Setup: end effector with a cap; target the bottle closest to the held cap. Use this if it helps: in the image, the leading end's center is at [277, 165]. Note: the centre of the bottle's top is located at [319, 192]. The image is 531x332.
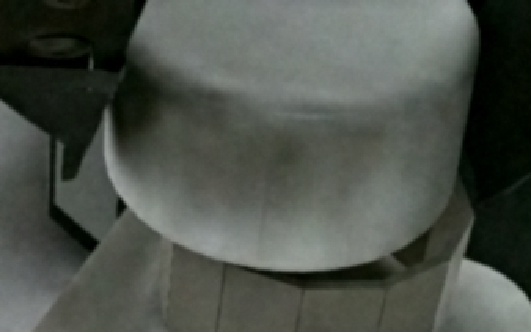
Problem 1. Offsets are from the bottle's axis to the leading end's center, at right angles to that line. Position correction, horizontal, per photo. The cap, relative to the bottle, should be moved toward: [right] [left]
Right
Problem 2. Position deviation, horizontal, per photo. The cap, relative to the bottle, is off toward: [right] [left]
Left
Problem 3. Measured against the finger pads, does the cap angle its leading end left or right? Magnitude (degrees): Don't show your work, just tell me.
0 degrees
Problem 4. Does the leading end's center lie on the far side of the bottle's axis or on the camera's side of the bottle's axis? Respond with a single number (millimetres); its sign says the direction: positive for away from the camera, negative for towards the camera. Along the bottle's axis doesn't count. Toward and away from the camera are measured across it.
1.8
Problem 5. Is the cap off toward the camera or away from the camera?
away from the camera
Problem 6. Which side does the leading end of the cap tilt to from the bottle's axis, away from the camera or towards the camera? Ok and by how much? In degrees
0 degrees
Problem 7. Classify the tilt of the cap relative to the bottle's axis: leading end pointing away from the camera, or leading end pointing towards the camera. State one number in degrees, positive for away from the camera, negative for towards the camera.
0
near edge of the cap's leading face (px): [257, 275]
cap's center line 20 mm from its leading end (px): [299, 17]
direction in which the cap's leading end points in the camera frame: [-0.02, 0.67, 0.74]
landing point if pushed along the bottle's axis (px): [275, 178]
